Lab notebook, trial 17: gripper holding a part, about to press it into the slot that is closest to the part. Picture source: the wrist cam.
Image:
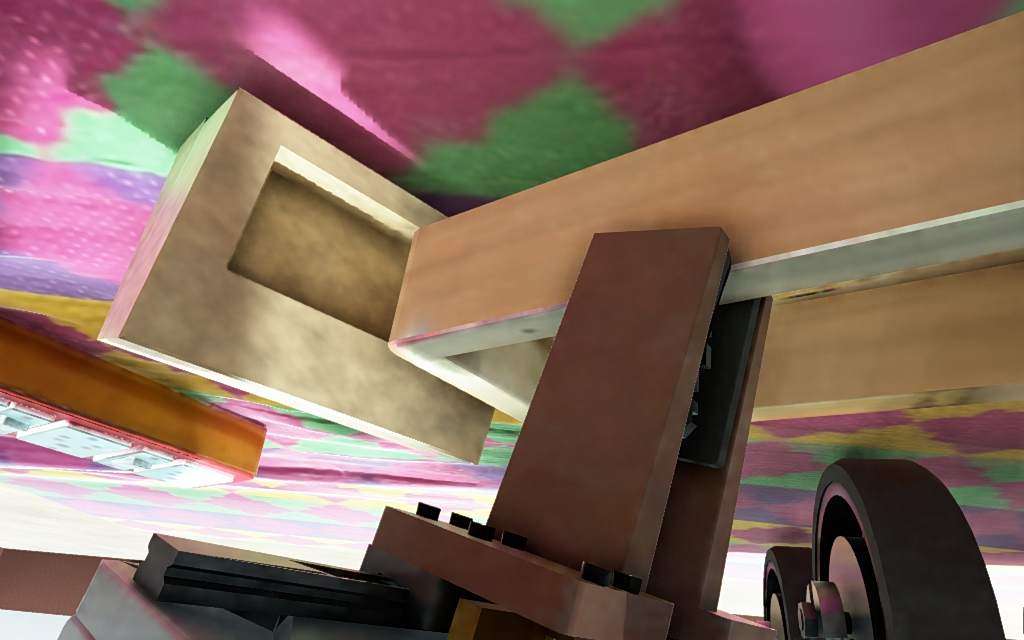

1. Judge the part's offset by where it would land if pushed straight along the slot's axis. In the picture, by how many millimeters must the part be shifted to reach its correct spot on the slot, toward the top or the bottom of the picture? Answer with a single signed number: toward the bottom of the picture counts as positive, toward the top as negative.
-25 mm
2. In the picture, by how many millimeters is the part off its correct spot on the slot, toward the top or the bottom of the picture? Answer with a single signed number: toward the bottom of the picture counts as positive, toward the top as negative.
+25 mm
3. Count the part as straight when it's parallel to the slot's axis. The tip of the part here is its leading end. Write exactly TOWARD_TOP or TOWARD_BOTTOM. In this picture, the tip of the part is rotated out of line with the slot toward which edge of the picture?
TOWARD_BOTTOM
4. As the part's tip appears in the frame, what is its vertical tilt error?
Tip tilted down
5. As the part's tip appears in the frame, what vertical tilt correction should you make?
Tip tilted up
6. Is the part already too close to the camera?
No
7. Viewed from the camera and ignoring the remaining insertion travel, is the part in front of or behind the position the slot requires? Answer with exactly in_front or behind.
behind
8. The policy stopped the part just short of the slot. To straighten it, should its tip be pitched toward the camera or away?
Its tip should be pitched away from the camera.
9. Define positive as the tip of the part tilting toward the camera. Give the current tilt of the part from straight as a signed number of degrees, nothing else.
15
